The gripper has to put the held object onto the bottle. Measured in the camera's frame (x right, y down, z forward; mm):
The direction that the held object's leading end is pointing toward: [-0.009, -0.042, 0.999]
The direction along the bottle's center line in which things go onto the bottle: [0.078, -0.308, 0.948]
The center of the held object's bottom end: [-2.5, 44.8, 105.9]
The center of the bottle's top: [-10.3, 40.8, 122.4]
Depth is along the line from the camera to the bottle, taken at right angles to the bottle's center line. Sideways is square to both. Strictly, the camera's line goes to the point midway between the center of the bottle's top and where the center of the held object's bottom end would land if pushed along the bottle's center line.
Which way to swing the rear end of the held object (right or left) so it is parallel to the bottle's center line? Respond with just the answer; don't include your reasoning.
left

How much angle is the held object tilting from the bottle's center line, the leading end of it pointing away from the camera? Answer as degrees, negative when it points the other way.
16

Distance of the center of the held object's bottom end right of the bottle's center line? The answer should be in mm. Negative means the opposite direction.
9

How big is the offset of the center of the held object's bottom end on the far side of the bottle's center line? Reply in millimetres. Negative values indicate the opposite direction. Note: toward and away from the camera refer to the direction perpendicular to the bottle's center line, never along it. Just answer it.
-3
